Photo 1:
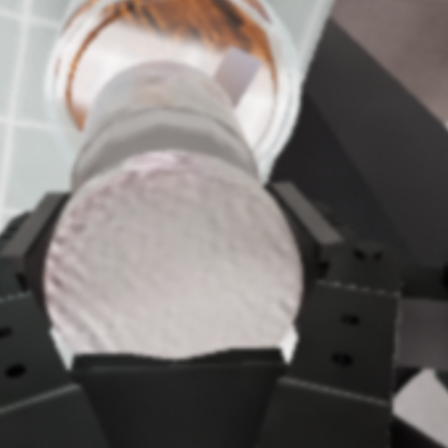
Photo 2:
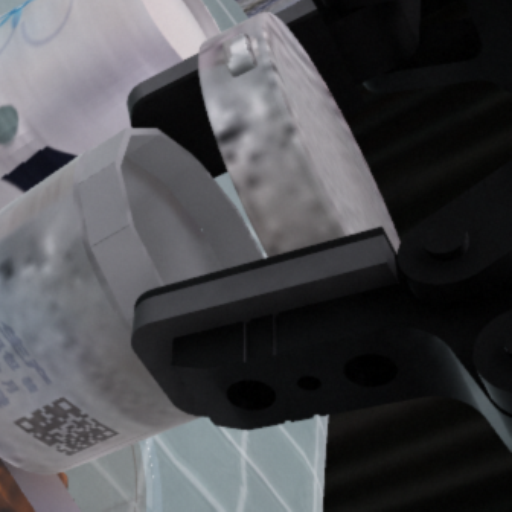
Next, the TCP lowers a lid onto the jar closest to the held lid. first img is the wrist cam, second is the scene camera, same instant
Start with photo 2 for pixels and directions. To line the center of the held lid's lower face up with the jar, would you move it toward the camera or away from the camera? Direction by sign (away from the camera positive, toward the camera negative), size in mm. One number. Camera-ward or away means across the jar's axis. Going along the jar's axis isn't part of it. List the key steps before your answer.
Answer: Photo 2: leading end at [279, 193], jar at [206, 248]
Photo 1: leading end at [171, 262], jar at [166, 210]
Let g be the gap along the axis, d the offset away from photo 2's camera, and s the offset downward in photo 2
s ≈ -2.2 mm
In photo 2 it looks 14.2 mm out along the axis: 0.93 g + 0.36 d = 14.2
In photo 1 it looks 0.3 mm across the axis (right is positive): -0.78 d + 0.62 s = 0.3
Solving: g = 16.1 mm, d = -2.1 mm
So: 2.1

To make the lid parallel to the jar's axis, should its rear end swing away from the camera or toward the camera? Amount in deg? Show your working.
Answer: Leading end at [279, 193]
10 mm back along its center line: [339, 168]
If it were straight, that would be at [335, 163]
The difference has a component of 1.6 px away from the camera
At about 1.59 px/mm, that's 1.6 / 1.59 = 1.0 mm
Its rear end leans asin(1.0 / 10) = 6° that way, so its leading end points toward the camera
So: Toward, 6°

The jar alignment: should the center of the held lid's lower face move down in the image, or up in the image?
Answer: Down

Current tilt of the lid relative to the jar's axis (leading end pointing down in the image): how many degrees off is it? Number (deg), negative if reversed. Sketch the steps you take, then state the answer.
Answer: Leading end at [279, 193]
10 mm back along its center line: [339, 168]
If it were straight, that would be at [335, 163]
The difference has a component of 6.8 px down in the image
At about 6.52 px/mm, that's 6.8 / 6.52 = 1.0 mm
Its rear end leans asin(1.0 / 10) = 6° that way, so its leading end points up in the image
So: -6
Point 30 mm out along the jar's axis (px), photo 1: [172, 294]
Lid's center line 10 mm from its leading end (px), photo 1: [172, 287]
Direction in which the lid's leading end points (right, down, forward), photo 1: [0.00, -0.29, 0.96]
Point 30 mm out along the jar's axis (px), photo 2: [368, 161]
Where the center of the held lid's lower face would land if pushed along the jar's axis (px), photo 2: [195, 239]
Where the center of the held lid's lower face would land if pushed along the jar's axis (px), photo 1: [168, 220]
